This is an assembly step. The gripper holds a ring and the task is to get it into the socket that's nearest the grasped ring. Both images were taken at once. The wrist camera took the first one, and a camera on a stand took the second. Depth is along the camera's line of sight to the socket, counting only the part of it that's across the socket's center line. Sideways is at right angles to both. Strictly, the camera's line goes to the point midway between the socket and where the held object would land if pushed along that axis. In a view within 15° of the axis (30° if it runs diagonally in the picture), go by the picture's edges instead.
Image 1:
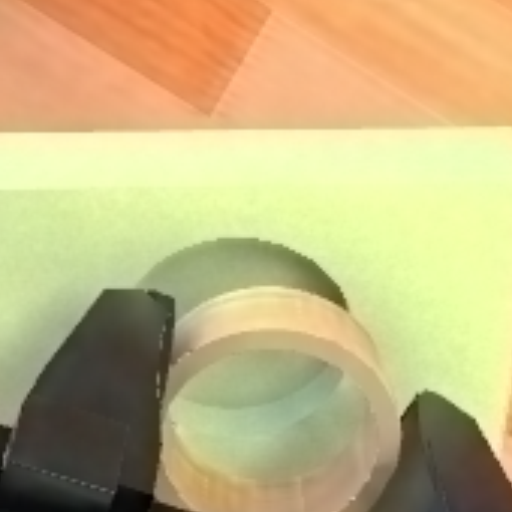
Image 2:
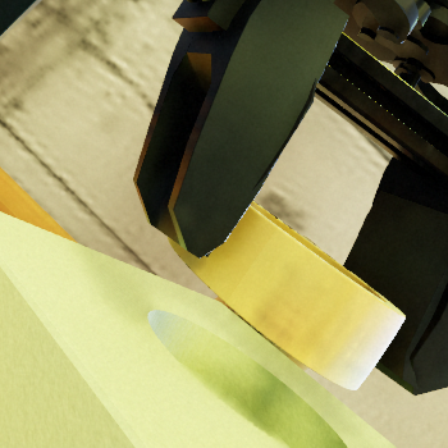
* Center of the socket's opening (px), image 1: (236, 343)
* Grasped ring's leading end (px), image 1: (267, 397)
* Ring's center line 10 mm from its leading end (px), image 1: (268, 429)
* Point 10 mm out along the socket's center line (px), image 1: (237, 375)
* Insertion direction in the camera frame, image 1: [-0.05, -0.53, 0.85]
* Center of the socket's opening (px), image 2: (244, 380)
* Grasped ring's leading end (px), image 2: (256, 303)
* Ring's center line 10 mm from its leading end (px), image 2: (286, 259)
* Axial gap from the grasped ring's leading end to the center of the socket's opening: 13.3 mm
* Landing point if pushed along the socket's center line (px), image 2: (221, 367)
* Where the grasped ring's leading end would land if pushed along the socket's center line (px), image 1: (263, 353)
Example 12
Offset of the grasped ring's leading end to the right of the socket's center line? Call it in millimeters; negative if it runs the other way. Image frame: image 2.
-4.5
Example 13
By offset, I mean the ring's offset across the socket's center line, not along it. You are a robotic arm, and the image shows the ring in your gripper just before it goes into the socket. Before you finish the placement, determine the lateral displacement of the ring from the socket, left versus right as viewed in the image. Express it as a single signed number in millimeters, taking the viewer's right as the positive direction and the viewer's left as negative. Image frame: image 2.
-4.5 mm
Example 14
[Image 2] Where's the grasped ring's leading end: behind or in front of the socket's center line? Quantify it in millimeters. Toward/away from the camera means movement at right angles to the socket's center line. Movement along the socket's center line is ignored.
In front, 3.0 mm
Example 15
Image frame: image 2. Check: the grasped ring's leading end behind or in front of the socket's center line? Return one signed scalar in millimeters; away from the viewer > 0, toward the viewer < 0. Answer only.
-3.0
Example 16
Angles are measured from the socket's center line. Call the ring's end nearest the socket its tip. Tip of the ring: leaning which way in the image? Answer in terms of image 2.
Left
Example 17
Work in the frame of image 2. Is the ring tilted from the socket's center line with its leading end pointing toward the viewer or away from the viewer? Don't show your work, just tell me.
Away
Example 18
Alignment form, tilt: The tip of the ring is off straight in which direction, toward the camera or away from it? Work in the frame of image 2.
The tip is off straight by 2° away from the camera.
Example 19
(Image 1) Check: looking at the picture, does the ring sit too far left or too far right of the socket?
Too far right
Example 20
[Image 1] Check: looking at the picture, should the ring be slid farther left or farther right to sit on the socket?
Farther left
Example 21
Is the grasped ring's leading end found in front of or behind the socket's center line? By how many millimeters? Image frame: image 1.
Behind, 2.6 mm
